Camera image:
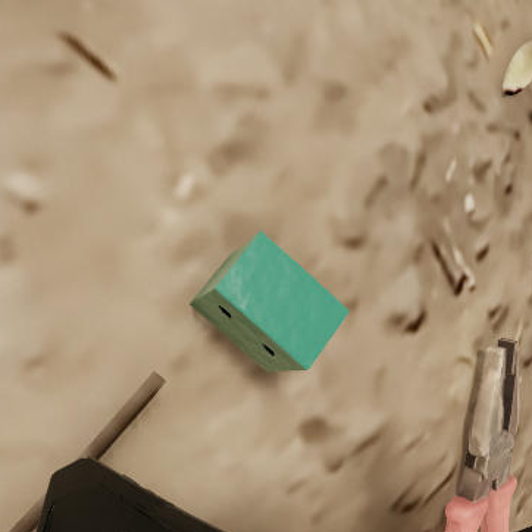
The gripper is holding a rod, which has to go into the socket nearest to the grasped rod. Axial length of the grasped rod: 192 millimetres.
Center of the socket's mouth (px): (224, 311)
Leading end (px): (161, 377)
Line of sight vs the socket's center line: 75 deg
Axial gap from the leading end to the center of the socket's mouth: 23.6 mm
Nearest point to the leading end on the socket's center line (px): (166, 381)
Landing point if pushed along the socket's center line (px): (219, 307)
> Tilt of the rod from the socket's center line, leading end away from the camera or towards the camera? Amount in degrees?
5 deg away
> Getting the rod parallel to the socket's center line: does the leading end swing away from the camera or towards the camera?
Towards
